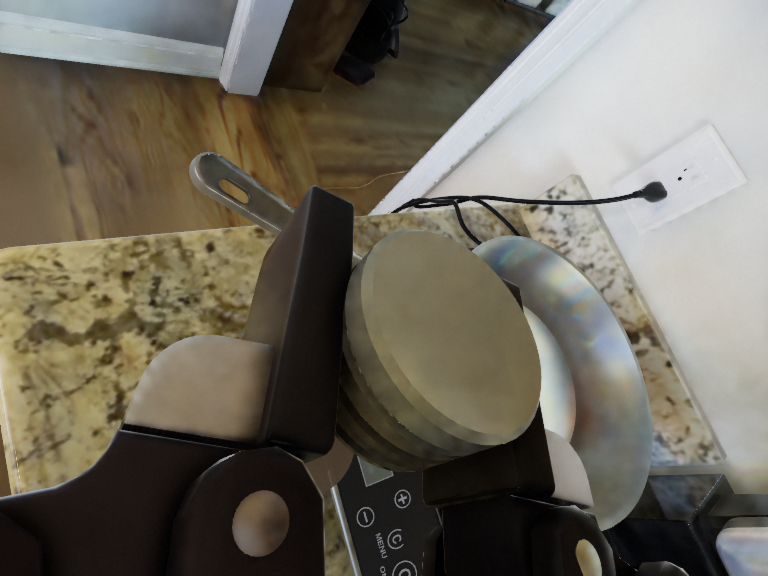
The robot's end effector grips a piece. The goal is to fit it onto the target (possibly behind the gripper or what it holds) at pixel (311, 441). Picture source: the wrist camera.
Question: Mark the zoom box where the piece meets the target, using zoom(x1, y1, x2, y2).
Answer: zoom(160, 190, 530, 560)
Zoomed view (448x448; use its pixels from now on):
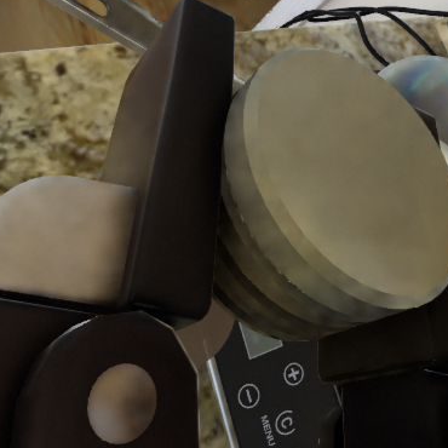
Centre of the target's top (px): [183, 304]
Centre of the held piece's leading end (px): [280, 215]
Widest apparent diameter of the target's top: 127 px
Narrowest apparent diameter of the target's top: 112 px
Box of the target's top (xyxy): [123, 243, 236, 370]
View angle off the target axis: 22 degrees
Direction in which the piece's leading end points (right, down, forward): [-0.56, 0.49, 0.67]
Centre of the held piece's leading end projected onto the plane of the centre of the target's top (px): [155, 267]
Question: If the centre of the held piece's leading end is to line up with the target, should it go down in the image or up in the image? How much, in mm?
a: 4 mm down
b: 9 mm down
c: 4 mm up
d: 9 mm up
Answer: b
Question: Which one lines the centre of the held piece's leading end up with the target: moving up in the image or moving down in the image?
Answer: Down
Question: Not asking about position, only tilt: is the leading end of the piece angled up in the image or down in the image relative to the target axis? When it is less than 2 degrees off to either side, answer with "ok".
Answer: Down
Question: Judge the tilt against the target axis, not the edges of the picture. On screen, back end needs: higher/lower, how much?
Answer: Lower, 7°
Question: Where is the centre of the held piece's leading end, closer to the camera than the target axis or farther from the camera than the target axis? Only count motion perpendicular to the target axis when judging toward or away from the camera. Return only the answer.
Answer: Closer
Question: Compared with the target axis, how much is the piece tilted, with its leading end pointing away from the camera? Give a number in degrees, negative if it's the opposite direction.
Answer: -7
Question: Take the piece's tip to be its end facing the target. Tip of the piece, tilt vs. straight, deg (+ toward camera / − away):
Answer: 7°
